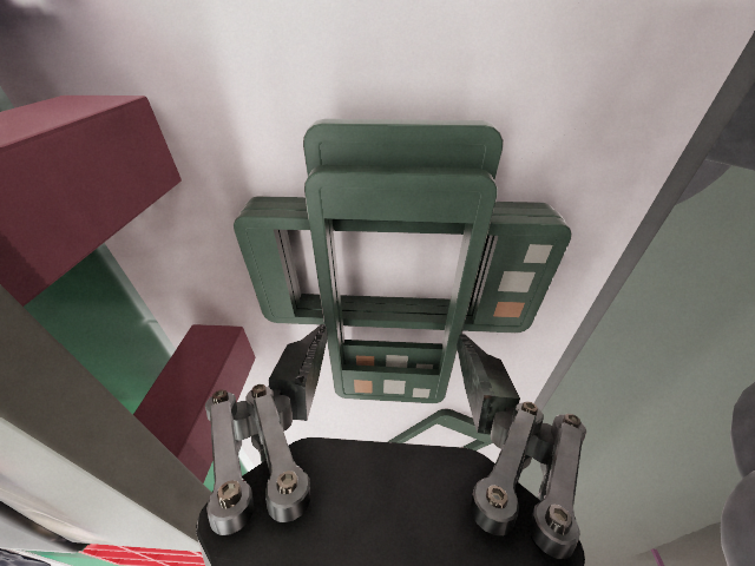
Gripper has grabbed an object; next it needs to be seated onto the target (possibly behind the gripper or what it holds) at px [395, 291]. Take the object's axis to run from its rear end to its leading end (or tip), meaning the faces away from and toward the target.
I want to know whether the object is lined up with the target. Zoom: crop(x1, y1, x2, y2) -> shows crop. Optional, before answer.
crop(190, 30, 650, 490)
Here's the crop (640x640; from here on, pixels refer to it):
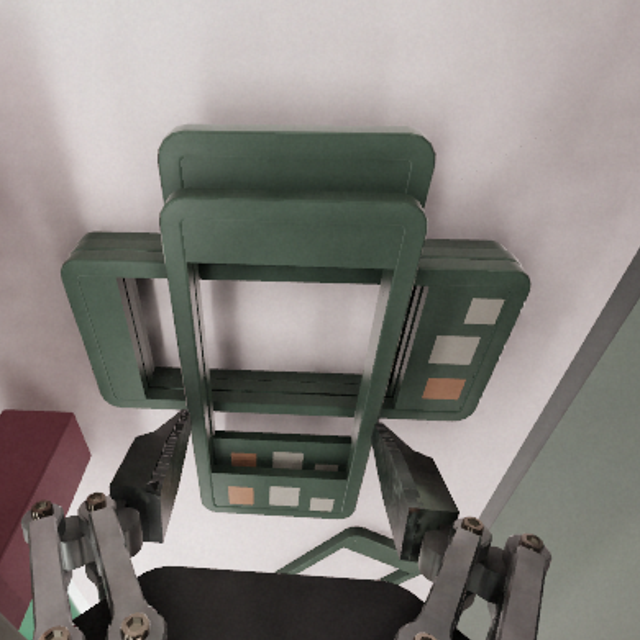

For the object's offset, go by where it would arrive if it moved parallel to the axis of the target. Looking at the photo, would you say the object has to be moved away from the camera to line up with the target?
No

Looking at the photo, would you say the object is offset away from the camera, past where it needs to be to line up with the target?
Yes

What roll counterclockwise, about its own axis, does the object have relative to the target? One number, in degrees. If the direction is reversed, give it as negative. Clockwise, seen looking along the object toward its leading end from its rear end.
-0.4

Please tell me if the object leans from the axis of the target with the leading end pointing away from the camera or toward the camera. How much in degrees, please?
Away, 0.5°

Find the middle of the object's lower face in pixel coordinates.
[283, 393]

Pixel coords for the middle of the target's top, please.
[285, 363]

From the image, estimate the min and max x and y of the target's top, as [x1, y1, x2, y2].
[149, 128, 446, 489]

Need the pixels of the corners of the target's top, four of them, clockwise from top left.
[149, 128], [446, 132], [358, 489], [203, 481]

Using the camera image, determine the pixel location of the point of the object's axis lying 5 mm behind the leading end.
[282, 402]

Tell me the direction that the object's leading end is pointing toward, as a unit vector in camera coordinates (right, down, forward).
[0.06, -0.64, 0.76]

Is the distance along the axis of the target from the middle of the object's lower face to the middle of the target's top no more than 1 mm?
Yes

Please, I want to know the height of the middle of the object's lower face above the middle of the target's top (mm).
1.0 mm

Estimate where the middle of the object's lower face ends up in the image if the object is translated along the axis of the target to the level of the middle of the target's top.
[283, 391]

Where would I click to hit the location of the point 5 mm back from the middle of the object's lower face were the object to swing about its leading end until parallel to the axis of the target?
[282, 402]
